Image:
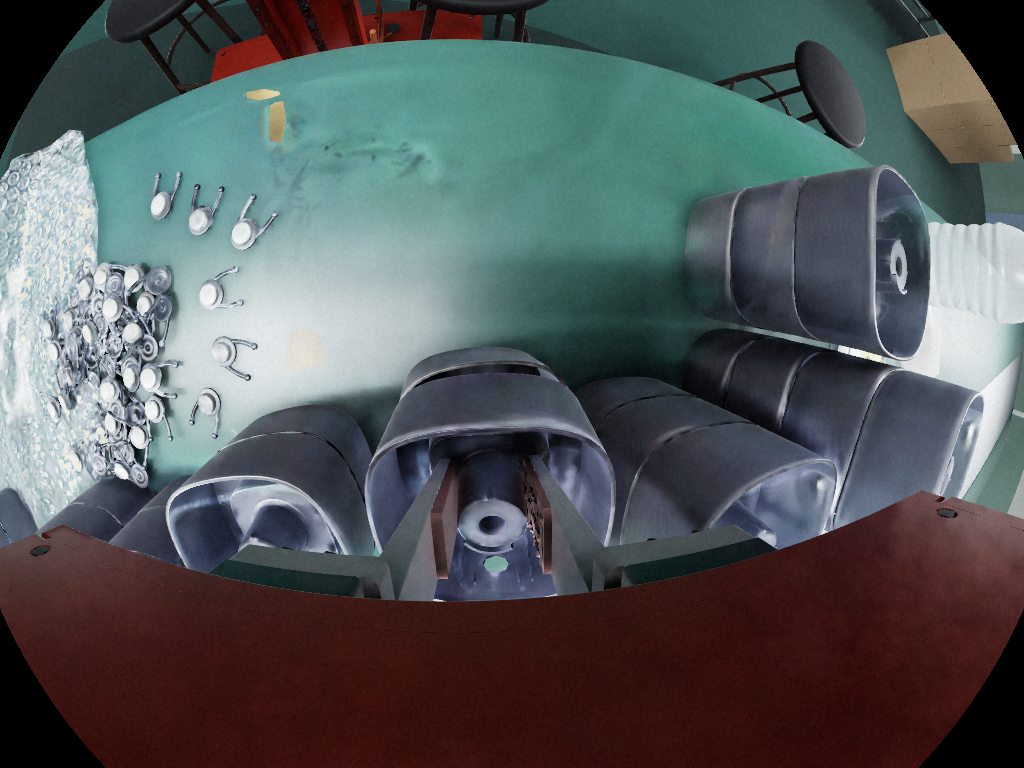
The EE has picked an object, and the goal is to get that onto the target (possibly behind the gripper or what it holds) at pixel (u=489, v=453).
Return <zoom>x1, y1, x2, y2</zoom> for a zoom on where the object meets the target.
<zoom>290, 250, 670, 630</zoom>
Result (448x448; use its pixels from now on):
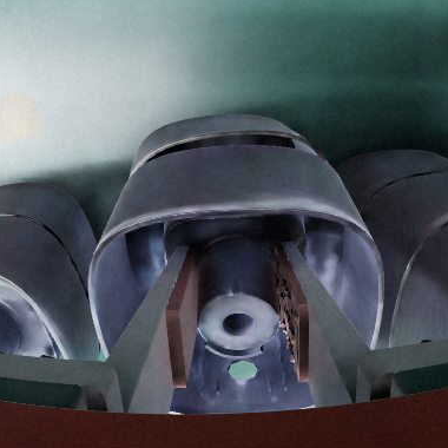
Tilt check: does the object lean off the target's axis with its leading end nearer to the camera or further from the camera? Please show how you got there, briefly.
Leading end at [235, 251]
30 mm back along its center line: [237, 307]
If it were straight, that would be at [251, 294]
The difference has a component of 8.7 px further from the camera
At about 2.76 px/mm, that's 8.7 / 2.76 = 3.2 mm
Its rear end leans asin(3.2 / 30) = 6° that way, so its leading end points nearer to the camera
Answer: Nearer
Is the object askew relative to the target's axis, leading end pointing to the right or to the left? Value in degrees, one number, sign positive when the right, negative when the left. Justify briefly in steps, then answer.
Leading end at [235, 251]
30 mm back along its center line: [237, 307]
If it were straight, that would be at [251, 294]
The difference has a component of 17.2 px to the left
At about 3.34 px/mm, that's 17.2 / 3.34 = 5.1 mm
Its rear end leans asin(5.1 / 30) = 10° that way, so its leading end points to the right
Answer: +10
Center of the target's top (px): [235, 239]
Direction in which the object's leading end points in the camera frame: [-0.07, -0.39, 0.92]
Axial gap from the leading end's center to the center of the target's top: 10.1 mm
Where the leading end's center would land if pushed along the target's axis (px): [231, 239]
